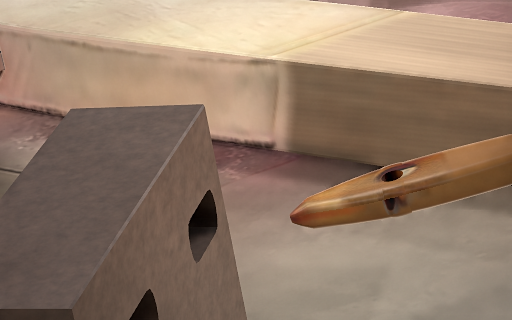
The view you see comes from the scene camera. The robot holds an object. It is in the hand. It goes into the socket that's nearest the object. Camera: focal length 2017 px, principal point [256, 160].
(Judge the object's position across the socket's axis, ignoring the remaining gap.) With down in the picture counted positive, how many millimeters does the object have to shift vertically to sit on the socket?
1.8 mm
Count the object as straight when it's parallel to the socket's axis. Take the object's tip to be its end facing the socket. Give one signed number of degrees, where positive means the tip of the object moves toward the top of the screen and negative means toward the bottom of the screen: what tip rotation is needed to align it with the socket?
14
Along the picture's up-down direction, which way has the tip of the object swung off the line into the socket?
Downward
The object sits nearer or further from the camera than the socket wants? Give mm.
Further, 3.5 mm.
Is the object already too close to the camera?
No
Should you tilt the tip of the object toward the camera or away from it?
away
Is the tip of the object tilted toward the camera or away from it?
toward
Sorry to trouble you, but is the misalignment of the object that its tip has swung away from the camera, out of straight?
No
